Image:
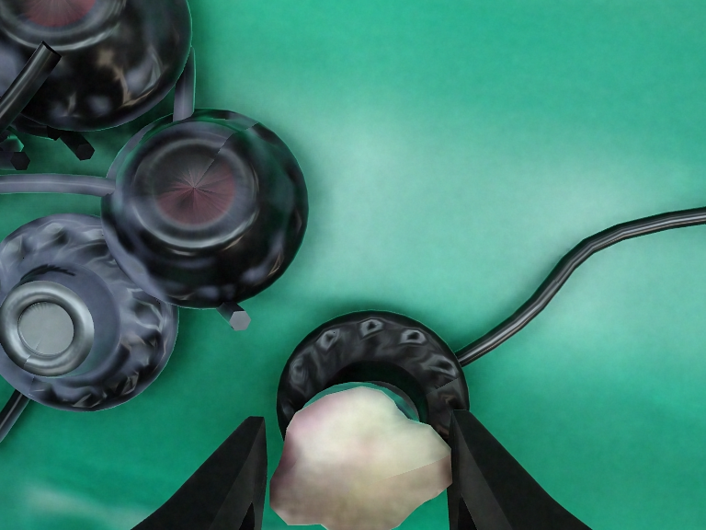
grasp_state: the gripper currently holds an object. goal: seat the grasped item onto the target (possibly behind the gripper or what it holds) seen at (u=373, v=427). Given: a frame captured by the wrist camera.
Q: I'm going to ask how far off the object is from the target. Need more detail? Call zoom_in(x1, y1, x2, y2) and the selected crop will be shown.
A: zoom_in(260, 330, 460, 530)
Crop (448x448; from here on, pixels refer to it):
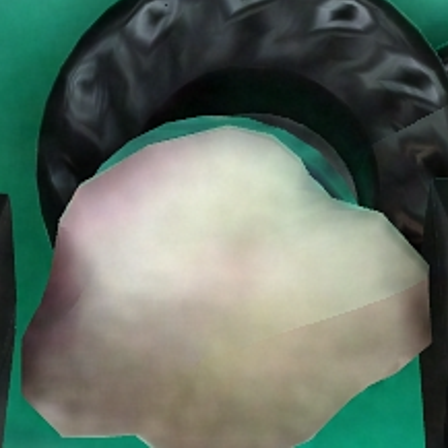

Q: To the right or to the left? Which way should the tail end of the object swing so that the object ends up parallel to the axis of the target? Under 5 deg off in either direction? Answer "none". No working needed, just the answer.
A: none

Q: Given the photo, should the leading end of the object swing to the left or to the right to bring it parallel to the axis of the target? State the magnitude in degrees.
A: 0 deg

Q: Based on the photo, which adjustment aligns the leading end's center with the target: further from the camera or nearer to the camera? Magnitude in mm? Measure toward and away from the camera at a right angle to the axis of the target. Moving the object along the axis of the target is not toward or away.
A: nearer, 2 mm

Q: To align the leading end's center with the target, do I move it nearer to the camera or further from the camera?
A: nearer

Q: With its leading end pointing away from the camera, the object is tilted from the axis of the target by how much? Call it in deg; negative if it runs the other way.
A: -3

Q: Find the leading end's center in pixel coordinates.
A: [217, 260]

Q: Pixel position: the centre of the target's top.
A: [254, 217]

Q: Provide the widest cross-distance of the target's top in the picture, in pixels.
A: 219 px

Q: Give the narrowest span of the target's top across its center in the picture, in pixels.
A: 209 px

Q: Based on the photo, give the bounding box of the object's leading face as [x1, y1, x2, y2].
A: [66, 115, 370, 400]

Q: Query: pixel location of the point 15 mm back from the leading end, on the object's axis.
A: [213, 354]

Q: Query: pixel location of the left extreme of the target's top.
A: [144, 217]

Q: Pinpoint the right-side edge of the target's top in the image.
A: [364, 218]

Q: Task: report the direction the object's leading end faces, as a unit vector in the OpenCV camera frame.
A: [0.03, -0.17, 0.99]

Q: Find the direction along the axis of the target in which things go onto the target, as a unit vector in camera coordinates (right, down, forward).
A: [0.02, -0.11, 0.99]

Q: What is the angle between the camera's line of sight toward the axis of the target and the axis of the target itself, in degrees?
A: 21 deg

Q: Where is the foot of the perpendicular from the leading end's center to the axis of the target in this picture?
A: [254, 237]

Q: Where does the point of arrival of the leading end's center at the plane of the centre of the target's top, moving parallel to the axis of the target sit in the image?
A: [218, 239]
